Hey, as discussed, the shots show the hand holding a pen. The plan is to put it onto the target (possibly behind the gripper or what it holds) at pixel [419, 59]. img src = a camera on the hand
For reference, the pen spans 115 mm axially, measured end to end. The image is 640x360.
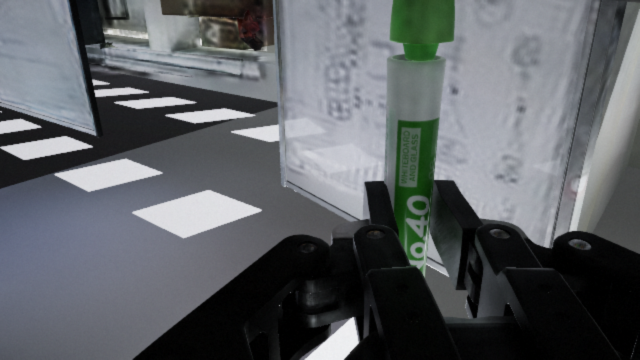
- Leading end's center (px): (416, 57)
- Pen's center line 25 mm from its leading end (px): (411, 133)
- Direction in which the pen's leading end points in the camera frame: [-0.02, -0.92, -0.39]
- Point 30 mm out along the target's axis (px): (413, 153)
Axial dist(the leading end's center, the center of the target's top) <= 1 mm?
Yes
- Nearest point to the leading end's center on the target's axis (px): (419, 60)
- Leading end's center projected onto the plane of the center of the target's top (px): (416, 55)
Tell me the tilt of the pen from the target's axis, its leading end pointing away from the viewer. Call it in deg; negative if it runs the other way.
0
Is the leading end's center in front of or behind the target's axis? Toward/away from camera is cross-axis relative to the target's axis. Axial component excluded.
Behind
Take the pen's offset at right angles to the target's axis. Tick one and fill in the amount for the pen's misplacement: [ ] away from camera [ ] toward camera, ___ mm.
Away from camera, 6.7 mm
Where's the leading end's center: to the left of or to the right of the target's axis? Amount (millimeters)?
Left, 1.1 mm
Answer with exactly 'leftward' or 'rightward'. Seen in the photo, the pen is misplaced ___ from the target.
leftward
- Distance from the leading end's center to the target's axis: 6.8 mm
